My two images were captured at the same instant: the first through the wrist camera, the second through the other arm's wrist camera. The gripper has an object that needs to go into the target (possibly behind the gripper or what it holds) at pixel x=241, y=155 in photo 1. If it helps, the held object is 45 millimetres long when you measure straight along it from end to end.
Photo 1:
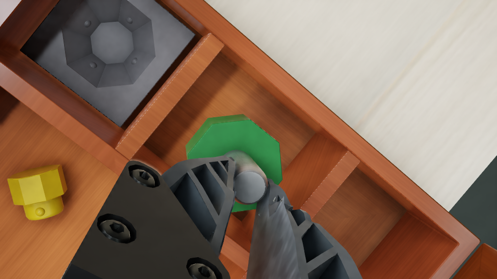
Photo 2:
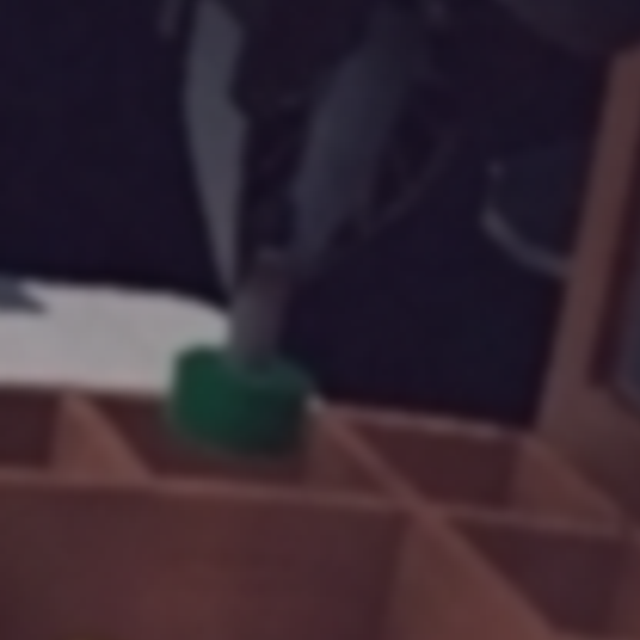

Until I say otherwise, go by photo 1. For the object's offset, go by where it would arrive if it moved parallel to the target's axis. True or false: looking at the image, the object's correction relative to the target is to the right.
True
